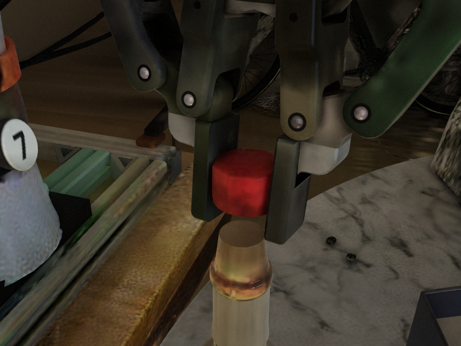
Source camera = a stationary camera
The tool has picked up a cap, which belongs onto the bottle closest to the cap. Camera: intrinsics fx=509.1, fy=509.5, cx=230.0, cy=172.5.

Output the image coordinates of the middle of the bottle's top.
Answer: (242, 233)
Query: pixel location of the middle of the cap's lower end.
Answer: (247, 199)
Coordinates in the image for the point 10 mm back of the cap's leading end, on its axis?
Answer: (248, 173)
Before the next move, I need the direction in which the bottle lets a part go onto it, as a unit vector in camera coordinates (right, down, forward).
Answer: [0.00, 0.87, 0.50]
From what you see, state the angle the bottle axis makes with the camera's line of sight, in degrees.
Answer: 53°
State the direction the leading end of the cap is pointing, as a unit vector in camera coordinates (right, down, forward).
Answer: [-0.02, 0.89, 0.45]
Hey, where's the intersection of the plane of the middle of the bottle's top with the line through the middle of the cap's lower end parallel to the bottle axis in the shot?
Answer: (245, 247)
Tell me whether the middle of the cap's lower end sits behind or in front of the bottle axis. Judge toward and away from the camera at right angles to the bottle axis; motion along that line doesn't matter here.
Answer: In front
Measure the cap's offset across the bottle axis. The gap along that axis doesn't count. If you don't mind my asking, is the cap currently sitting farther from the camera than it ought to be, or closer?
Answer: closer
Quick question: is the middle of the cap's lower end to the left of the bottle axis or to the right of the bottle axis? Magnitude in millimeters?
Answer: Right, 1.6 mm
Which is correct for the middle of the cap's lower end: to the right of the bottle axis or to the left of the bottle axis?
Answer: Right
